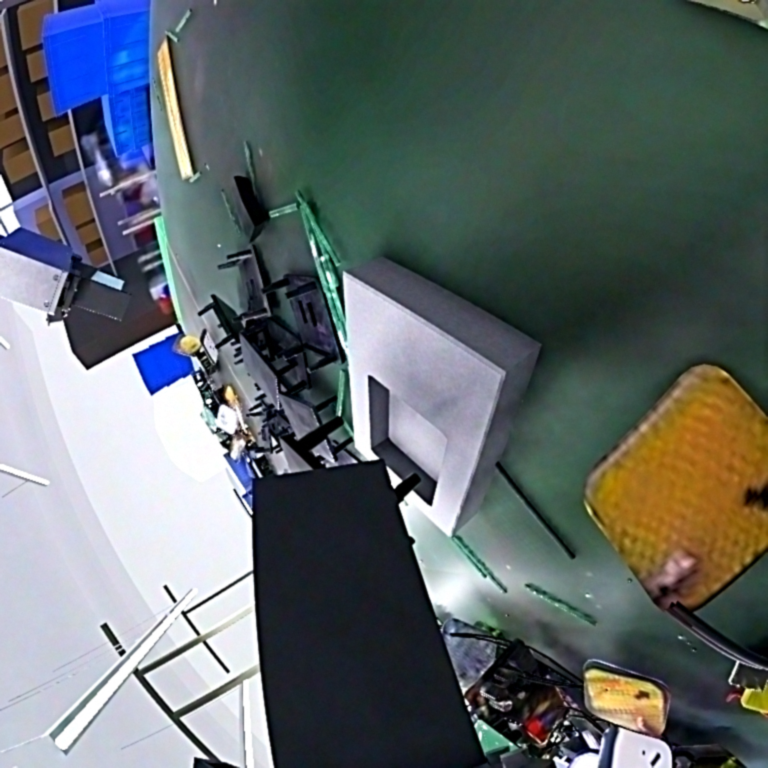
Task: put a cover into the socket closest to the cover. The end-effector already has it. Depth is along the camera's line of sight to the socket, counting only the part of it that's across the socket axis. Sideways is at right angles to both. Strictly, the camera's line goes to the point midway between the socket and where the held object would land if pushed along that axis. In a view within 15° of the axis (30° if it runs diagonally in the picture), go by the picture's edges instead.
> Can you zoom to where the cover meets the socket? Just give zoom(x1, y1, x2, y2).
zoom(300, 160, 680, 540)
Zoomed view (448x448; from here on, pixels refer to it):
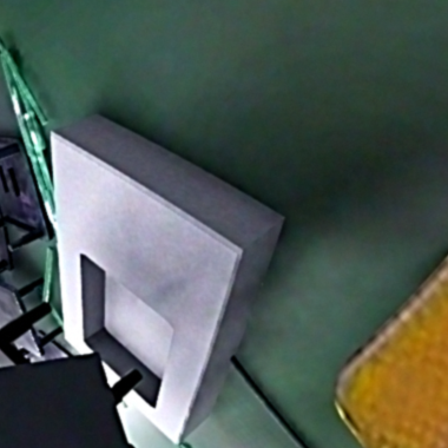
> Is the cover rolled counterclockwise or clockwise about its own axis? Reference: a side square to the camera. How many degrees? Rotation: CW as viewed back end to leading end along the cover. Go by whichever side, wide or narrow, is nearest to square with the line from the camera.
26 deg counterclockwise
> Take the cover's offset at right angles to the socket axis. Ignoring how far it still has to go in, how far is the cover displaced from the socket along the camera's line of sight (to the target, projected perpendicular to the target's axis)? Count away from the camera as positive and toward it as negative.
-19.2 mm
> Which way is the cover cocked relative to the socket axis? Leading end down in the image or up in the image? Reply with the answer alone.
Up
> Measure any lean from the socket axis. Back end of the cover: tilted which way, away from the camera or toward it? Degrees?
Toward the camera, 2°
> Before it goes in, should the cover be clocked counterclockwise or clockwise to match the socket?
clockwise
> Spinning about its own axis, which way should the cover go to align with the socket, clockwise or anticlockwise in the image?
It should go clockwise.
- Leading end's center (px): [93, 382]
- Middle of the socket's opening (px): [120, 336]
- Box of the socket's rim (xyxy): [79, 250, 174, 411]
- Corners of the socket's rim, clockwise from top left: [79, 250], [174, 327], [155, 411], [82, 342]
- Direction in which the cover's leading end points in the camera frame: [0.70, -0.49, 0.51]
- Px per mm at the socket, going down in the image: 3.2
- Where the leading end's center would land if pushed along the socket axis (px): [156, 335]
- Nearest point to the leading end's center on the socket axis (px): [62, 376]
